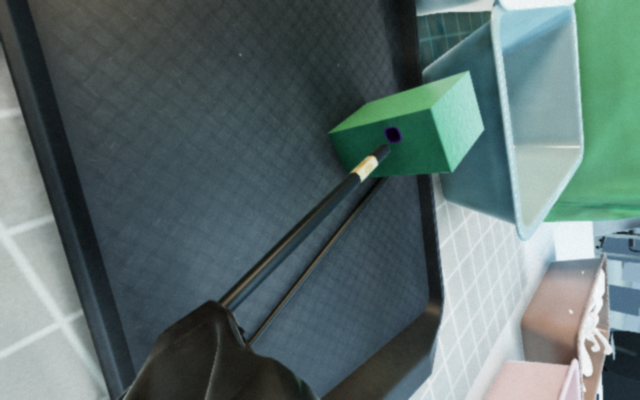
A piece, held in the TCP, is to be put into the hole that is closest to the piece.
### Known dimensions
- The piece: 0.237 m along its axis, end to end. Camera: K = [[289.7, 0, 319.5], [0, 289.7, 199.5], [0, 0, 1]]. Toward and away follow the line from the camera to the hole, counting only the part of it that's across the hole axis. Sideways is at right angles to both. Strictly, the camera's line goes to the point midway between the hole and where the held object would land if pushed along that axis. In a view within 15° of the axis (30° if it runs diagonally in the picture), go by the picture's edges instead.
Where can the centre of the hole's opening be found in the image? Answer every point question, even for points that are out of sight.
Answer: (393, 134)
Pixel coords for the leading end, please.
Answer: (385, 148)
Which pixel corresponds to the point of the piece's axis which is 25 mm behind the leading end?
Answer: (365, 167)
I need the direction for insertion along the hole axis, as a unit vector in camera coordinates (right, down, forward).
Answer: [0.63, -0.59, 0.50]
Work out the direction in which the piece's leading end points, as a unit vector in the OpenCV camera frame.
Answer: [0.59, -0.56, 0.58]
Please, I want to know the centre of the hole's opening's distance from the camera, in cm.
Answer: 20.5 cm
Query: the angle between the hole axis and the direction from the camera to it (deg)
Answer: 41
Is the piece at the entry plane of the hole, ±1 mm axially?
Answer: No
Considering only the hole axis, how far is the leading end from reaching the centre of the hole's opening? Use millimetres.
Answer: 14.5 mm
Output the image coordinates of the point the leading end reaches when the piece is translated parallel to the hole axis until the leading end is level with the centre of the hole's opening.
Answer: (396, 137)
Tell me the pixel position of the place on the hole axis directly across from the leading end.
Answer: (381, 145)
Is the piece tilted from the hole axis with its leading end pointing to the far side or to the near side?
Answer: Far side
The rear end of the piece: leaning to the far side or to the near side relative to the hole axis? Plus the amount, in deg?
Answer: 6° to the near side
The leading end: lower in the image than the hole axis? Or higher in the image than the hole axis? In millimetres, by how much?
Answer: 2.8 mm lower
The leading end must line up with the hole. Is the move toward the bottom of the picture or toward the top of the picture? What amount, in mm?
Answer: 2.8 mm up
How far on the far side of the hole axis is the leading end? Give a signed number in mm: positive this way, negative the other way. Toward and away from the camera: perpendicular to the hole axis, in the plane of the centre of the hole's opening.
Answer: -0.5
